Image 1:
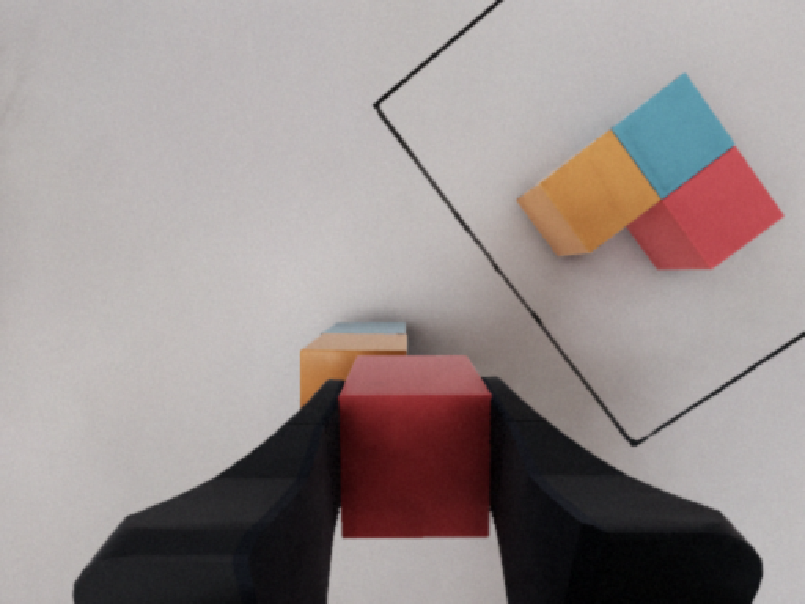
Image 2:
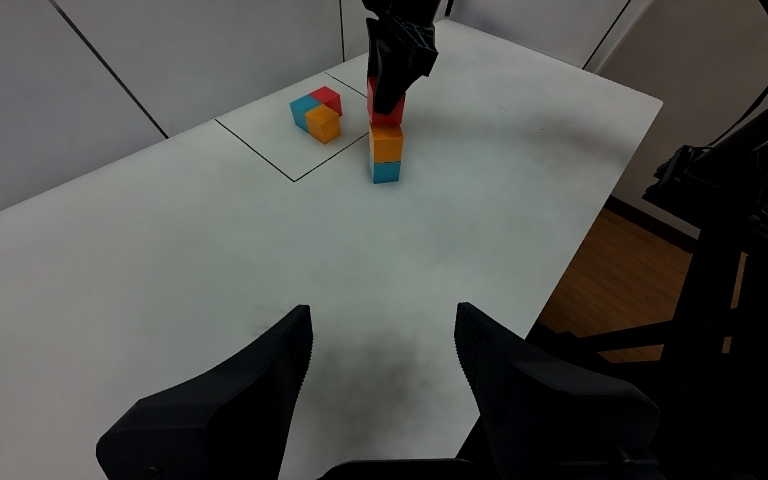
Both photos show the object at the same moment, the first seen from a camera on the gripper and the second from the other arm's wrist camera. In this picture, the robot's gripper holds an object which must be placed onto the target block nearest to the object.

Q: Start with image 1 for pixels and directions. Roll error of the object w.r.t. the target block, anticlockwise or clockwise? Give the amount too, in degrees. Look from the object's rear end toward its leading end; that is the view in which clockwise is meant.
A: anticlockwise, 1°
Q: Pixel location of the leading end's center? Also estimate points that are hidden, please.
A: (412, 408)
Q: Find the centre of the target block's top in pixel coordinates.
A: (352, 402)
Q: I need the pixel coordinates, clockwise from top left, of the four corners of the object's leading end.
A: (356, 355), (467, 355), (465, 460), (358, 460)
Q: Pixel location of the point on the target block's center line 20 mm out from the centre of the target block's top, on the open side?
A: (343, 423)
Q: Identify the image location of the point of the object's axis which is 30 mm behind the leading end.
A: (414, 450)
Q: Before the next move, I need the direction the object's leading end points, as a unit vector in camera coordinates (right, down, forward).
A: [0.00, -0.12, 0.99]
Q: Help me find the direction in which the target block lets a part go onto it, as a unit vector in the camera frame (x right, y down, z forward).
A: [0.02, -0.08, 1.00]
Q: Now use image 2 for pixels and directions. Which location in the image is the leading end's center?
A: (383, 116)
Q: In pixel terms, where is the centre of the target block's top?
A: (386, 128)
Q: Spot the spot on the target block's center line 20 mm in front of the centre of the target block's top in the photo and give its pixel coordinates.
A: (386, 114)
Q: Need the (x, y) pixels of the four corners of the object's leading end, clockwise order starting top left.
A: (366, 108), (394, 107), (401, 124), (371, 125)
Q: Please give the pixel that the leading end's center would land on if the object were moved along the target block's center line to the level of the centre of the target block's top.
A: (383, 118)
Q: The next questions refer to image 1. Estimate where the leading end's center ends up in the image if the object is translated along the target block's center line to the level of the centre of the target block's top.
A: (412, 405)
